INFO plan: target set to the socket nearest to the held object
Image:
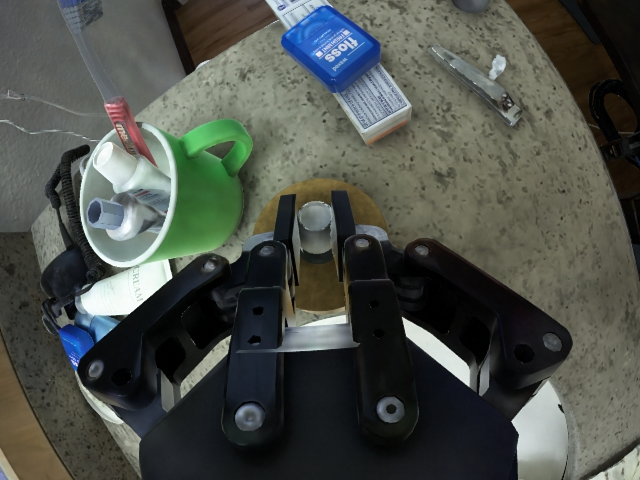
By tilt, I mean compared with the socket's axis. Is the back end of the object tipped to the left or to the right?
right

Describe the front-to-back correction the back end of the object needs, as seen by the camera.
Leaning toward the camera
